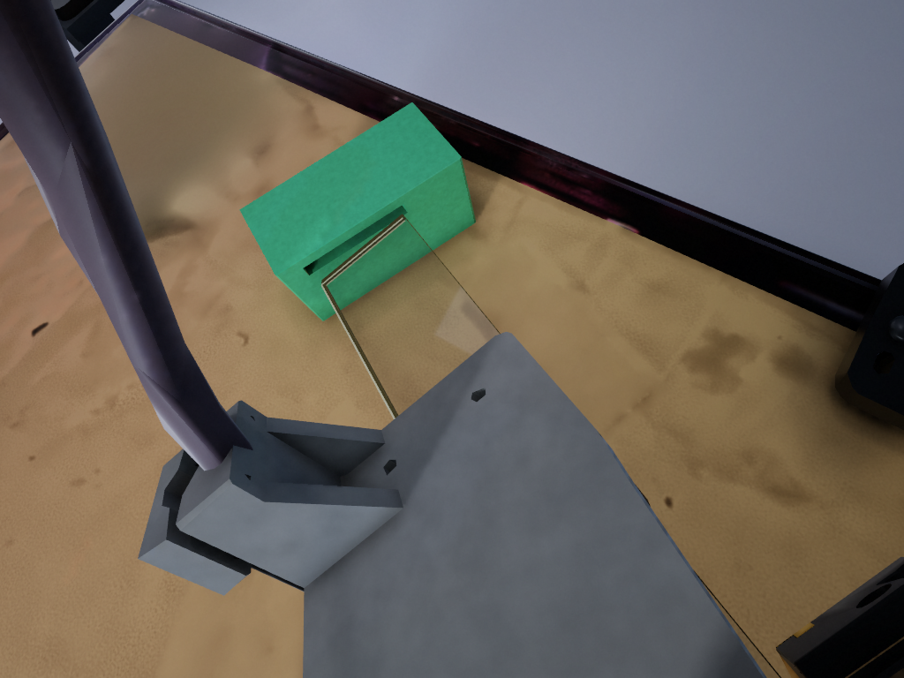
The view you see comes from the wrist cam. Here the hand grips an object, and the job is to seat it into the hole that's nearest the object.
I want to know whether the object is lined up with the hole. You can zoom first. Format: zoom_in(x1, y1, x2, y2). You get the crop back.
zoom_in(180, 110, 450, 380)
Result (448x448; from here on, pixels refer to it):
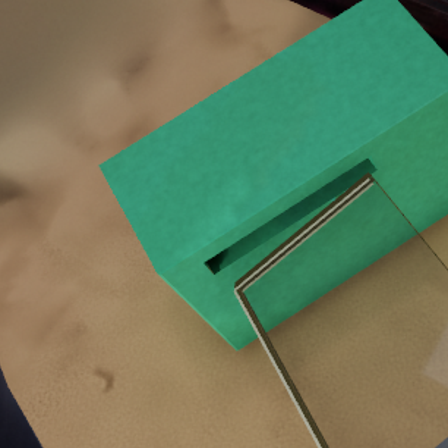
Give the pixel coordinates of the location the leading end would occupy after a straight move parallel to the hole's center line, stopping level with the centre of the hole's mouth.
(292, 216)
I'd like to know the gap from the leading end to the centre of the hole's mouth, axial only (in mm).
5.7
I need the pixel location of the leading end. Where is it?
(301, 229)
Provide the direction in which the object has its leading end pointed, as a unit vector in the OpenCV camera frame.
[-0.49, -0.69, 0.53]
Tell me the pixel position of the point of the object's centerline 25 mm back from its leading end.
(337, 284)
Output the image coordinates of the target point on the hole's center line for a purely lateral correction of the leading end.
(301, 228)
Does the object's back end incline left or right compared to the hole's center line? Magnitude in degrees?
0 degrees
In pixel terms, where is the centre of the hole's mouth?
(292, 215)
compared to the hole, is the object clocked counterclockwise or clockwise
counterclockwise
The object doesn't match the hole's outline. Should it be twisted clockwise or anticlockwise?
clockwise
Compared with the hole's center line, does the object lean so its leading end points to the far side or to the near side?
Far side
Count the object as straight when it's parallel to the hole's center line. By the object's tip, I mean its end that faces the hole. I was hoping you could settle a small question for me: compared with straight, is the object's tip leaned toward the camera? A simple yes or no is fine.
No
